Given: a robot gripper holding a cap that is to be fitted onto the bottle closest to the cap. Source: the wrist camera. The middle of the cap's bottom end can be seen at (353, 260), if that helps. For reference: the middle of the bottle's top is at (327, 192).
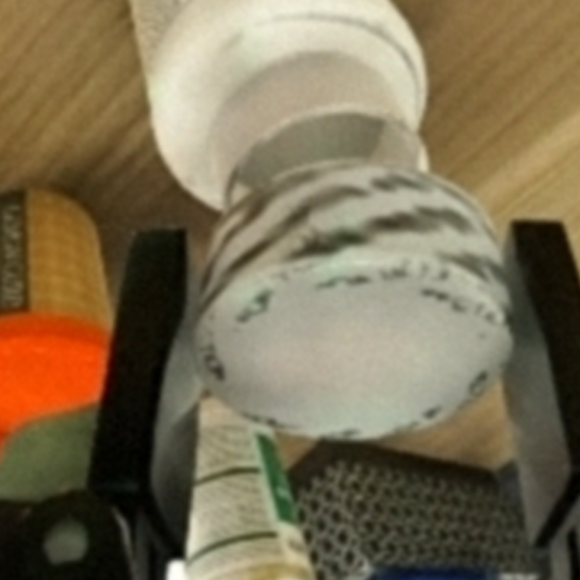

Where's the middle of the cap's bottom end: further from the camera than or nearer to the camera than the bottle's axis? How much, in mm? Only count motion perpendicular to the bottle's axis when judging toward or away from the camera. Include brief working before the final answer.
Leading end at (353, 260), bottle at (327, 192)
Gap along the axis ≈ 14.3 mm
Pushed straight on, it lands at (325, 190)
Its miss has a component of 2.5 px nearer to the camera
Scale that way ≈ 4.91 px/mm
Offset = 2.5 / 4.91 = 0.5 mm
Answer: 0.5 mm nearer

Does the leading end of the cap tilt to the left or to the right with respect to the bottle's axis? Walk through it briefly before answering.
Leading end at (353, 260)
10 mm back along its center line: (355, 319)
If it were straight, that would be at (375, 315)
The difference has a component of 19.6 px to the left
At about 7.9 px/mm, that's 19.6 / 7.9 = 2.5 mm
Its rear end leans asin(2.5 / 10) = 14° that way, so its leading end points to the right
Answer: right

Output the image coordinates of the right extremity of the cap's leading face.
(494, 231)

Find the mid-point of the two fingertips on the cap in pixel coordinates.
(348, 258)

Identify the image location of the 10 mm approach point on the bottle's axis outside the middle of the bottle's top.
(347, 239)

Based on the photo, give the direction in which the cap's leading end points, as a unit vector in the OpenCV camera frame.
[0.01, -0.76, 0.65]

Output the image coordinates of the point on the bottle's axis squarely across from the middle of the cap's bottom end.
(356, 261)

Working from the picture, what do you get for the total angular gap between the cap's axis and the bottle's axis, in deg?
15
